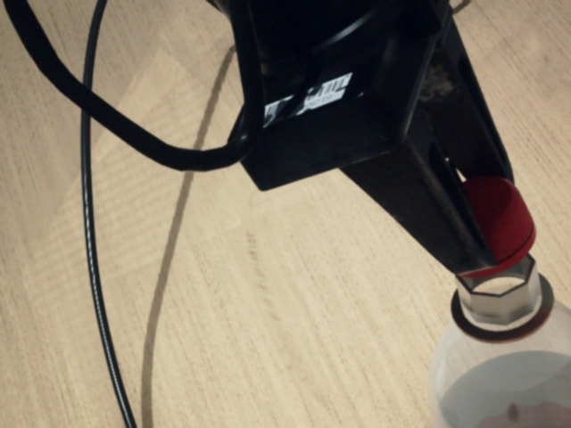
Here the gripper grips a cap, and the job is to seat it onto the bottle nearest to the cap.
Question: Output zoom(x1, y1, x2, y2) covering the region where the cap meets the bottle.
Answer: zoom(391, 150, 571, 330)
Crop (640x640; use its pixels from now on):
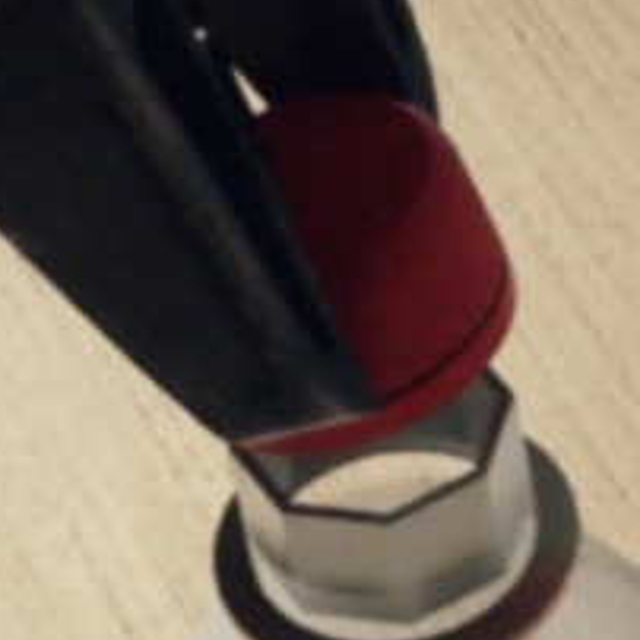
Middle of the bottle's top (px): x=370, y=420
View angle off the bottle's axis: 44.0°
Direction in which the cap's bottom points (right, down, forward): [0.40, 0.73, 0.55]
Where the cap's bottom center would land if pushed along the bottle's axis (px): x=359, y=374
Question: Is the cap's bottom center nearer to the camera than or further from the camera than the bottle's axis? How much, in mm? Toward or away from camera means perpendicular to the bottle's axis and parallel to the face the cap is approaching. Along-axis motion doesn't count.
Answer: 5.9 mm further
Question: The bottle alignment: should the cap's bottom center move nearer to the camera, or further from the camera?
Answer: Nearer
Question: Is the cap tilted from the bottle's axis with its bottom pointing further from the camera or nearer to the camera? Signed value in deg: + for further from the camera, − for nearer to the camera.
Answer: -6.8
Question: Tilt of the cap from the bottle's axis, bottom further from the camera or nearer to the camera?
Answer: Nearer
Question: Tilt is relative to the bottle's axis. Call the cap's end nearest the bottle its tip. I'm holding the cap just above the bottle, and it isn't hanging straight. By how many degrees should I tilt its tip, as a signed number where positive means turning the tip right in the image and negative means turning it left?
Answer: -9.9°
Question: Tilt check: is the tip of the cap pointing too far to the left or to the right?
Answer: right
